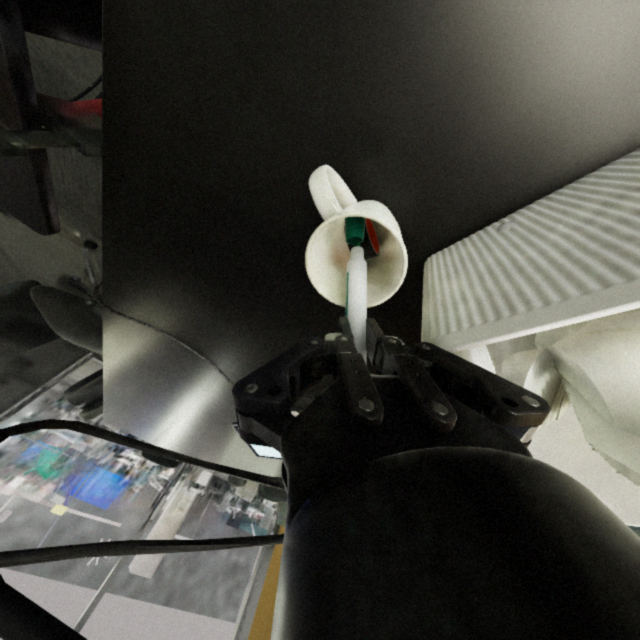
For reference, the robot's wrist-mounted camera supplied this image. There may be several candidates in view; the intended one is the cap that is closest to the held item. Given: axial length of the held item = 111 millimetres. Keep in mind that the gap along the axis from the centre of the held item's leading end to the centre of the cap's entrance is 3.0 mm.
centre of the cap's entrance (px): (354, 240)
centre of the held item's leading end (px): (357, 242)
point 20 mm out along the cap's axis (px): (354, 261)
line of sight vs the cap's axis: 62°
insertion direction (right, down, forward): [0.05, -0.99, 0.12]
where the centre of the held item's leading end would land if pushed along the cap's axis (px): (357, 239)
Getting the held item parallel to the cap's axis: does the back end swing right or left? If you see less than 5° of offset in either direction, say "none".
none
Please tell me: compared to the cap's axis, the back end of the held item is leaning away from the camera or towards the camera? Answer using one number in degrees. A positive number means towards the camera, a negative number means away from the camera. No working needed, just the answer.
6
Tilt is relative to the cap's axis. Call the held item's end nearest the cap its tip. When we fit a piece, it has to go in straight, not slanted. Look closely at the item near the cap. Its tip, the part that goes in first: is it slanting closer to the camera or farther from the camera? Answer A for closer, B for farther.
B
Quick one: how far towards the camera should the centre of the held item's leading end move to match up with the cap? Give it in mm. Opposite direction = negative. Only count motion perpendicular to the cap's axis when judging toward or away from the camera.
-1.8
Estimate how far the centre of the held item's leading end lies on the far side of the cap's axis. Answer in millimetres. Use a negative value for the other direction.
-1.8
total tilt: 6°
